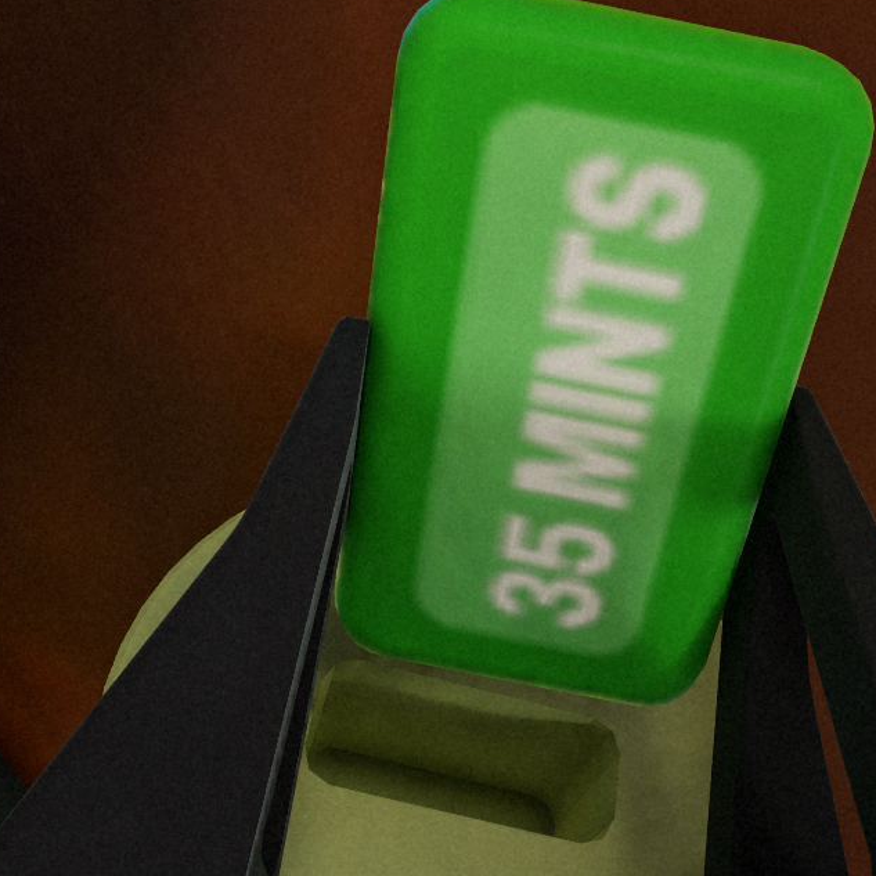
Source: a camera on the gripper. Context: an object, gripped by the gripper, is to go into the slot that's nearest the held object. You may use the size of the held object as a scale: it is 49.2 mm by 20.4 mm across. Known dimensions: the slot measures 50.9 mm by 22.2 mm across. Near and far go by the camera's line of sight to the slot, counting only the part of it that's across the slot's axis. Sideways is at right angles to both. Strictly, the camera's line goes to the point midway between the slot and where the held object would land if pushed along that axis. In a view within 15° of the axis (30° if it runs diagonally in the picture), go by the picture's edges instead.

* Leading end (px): [513, 653]
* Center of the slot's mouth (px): [468, 749]
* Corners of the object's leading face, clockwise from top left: [372, 590], [664, 648], [668, 721], [346, 659]
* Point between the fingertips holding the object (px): [570, 374]
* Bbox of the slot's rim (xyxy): [296, 651, 622, 850]
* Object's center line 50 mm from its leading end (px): [589, 301]
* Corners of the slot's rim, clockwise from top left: [329, 651], [622, 725], [611, 850], [296, 777]
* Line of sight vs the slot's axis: 26°
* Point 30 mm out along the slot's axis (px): [517, 667]
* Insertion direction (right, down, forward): [-0.26, 0.52, 0.81]
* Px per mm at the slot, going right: 6.2
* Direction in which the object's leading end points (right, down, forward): [-0.18, 0.86, 0.49]
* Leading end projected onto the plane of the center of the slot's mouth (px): [459, 747]

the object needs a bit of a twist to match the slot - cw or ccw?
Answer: ccw

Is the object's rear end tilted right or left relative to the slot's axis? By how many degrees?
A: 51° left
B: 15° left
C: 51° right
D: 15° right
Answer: B

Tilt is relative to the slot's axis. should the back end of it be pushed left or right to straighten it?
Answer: right

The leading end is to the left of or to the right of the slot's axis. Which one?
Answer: Left

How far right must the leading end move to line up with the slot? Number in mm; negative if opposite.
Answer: 1.5

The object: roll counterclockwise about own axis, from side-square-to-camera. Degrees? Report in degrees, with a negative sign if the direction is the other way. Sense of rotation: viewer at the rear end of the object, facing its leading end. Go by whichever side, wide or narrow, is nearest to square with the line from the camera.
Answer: 2

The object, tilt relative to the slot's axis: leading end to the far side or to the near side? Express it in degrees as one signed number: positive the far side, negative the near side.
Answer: -23

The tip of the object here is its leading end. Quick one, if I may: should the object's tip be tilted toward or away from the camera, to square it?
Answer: Away
